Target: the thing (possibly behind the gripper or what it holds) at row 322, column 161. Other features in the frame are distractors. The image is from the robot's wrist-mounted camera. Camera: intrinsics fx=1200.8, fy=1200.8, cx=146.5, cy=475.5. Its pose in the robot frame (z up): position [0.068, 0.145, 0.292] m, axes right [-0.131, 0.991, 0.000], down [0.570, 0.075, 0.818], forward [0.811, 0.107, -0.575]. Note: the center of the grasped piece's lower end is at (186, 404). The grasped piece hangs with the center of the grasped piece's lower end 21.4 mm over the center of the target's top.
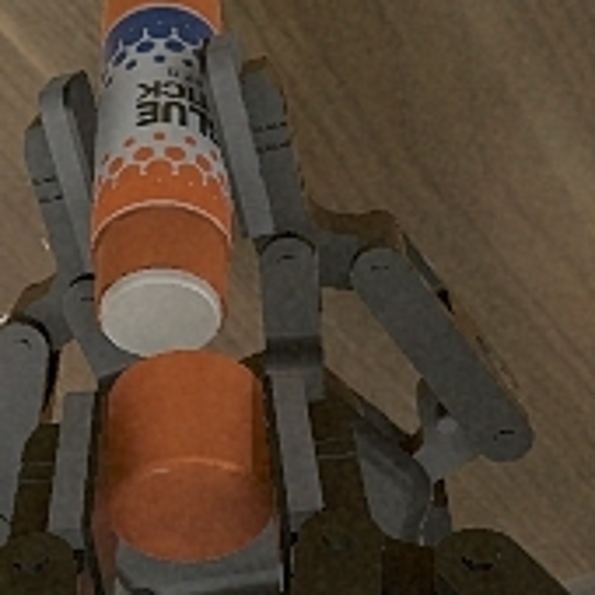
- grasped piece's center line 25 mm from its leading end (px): (190, 519)
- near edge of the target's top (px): (160, 278)
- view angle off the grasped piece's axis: 48 deg
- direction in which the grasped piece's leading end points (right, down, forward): [0.00, -0.78, 0.63]
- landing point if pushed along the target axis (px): (184, 313)

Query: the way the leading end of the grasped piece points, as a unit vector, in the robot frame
[0.07, 0.00, -1.00]

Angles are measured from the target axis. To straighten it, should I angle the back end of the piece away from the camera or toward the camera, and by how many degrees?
Away from the camera, 4 degrees

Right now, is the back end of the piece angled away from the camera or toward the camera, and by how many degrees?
Toward the camera, 4 degrees

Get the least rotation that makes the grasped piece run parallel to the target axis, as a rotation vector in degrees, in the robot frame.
[0, 4, 0]

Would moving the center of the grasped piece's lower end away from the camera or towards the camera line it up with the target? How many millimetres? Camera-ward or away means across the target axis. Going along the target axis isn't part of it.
away, 2 mm

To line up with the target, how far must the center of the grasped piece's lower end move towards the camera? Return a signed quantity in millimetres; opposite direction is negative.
-2

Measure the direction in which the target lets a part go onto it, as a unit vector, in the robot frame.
[0.00, 0.00, -1.00]

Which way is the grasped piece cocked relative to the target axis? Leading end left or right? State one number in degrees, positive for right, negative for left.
0
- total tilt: 4 deg
